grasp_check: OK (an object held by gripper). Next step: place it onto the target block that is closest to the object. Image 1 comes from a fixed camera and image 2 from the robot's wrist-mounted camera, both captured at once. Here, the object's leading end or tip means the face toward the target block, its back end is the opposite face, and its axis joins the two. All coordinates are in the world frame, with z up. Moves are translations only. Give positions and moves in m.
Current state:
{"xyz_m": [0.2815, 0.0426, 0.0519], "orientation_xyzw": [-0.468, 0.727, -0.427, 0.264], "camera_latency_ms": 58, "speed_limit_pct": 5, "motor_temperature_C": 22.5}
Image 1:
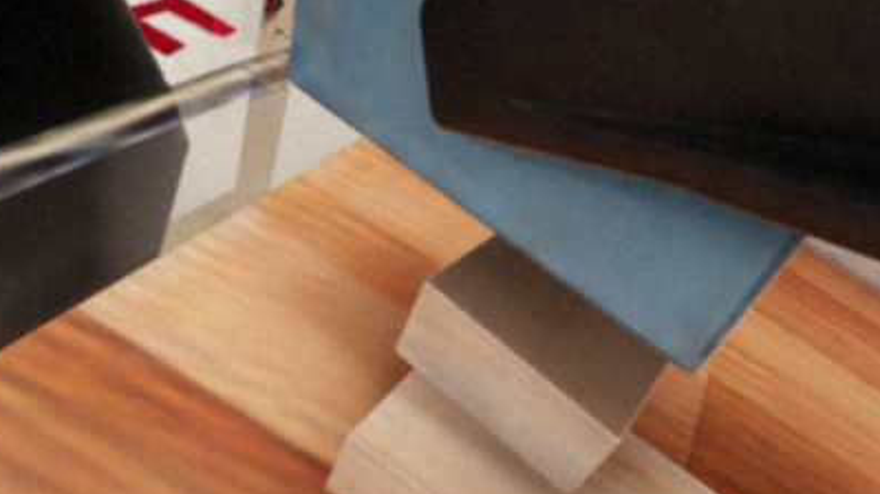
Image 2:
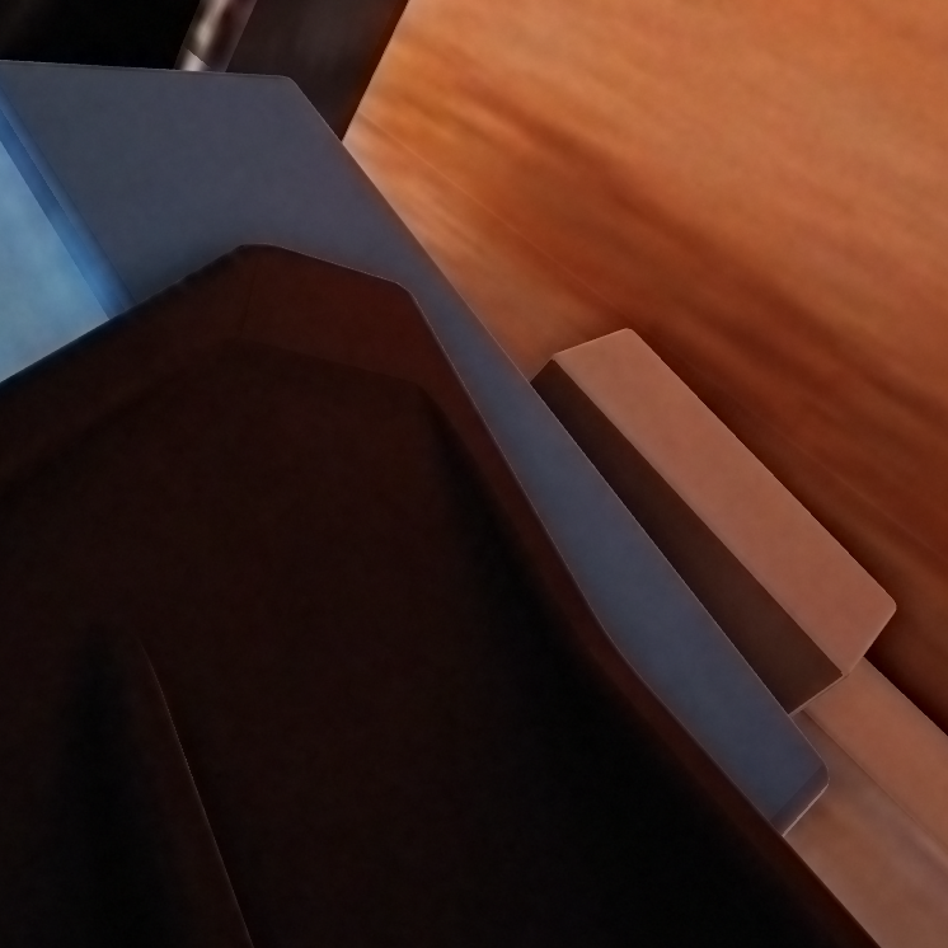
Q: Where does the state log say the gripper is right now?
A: [0.2815, 0.0426, 0.0519]
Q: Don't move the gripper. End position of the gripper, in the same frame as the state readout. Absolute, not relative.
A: [0.2815, 0.0426, 0.0519]
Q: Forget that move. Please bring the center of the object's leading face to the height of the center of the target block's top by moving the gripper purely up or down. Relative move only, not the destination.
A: [0.0000, 0.0000, -0.0087]
